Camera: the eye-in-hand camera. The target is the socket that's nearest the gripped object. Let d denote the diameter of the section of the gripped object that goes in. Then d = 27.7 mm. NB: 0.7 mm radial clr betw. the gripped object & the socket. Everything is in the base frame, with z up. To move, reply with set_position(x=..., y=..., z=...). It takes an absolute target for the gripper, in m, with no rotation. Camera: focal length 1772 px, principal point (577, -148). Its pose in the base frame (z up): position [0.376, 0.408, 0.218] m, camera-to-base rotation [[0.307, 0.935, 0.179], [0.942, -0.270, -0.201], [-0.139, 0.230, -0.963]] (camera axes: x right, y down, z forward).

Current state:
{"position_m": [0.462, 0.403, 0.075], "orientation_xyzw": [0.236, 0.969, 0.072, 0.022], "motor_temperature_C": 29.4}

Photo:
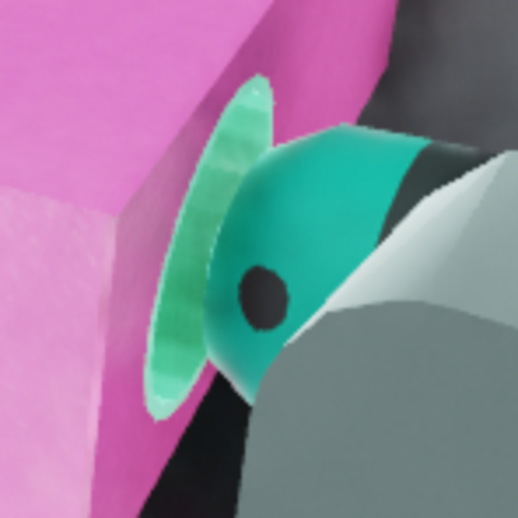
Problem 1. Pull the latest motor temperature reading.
29.4 C
